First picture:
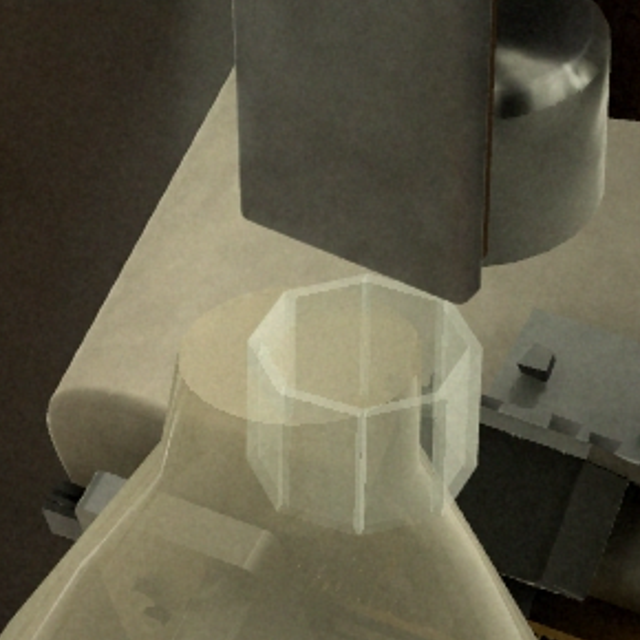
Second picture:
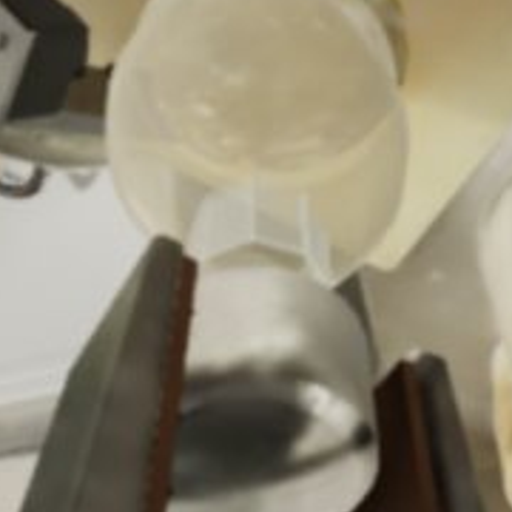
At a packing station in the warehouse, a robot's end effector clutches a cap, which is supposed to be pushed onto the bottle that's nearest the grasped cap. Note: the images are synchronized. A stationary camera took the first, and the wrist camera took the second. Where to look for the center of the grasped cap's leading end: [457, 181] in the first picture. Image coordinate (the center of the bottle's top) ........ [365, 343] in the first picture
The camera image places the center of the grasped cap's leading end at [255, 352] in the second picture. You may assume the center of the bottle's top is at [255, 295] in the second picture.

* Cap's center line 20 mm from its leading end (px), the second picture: [251, 477]
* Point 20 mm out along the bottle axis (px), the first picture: [369, 190]

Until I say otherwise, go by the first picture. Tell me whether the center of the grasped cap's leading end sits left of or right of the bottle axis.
Right

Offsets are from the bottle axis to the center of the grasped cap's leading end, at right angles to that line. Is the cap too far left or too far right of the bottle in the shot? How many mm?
Right, 9.0 mm

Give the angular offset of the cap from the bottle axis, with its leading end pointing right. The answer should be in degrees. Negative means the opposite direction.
0.8
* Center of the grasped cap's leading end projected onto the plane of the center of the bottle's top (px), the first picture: [450, 351]
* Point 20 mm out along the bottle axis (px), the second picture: [252, 388]
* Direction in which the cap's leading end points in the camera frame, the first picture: [0.06, 0.78, 0.62]
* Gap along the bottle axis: 22.2 mm

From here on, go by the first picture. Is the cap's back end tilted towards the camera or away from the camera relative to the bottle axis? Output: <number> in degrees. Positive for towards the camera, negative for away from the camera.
0.2

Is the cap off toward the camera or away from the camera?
toward the camera
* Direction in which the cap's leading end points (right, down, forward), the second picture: [-0.01, -0.51, 0.86]
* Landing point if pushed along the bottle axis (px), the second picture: [259, 251]
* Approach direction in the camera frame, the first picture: [0.04, 0.78, 0.62]
